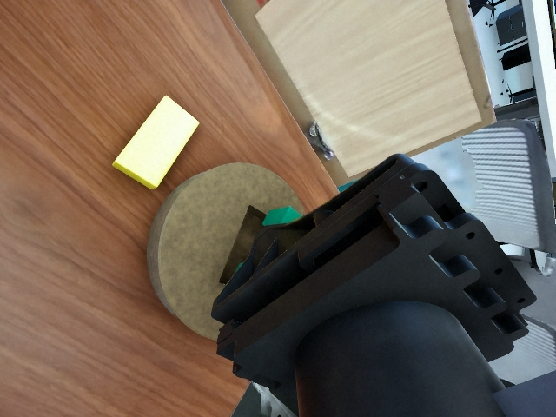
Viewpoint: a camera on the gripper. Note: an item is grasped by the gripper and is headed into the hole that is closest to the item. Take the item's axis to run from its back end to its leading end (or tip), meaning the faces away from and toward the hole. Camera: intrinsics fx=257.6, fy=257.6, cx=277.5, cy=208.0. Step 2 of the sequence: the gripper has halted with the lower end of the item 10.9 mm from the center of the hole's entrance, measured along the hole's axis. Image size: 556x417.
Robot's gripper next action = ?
Swing the item's back end 8° to the far side, pivoting on its leading end. Roll it 9° counterclockwise, as seen from its back end. Shift the item 1.4 mm toward the top of the picture and 6.3 mm to the near side. Then push it straight in.
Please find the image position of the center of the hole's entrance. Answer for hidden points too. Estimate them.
(250,249)
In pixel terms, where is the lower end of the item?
(265,252)
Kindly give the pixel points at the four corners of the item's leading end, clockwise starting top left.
(269,209), (295,229), (261,298), (229,279)
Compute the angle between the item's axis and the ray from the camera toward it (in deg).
29°
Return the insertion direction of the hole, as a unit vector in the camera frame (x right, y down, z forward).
[-0.63, 0.05, 0.77]
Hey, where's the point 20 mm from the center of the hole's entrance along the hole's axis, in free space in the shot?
(266,250)
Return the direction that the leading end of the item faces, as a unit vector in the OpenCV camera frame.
[-0.52, 0.10, 0.85]
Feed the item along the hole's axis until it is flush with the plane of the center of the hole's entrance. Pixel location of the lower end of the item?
(257,251)
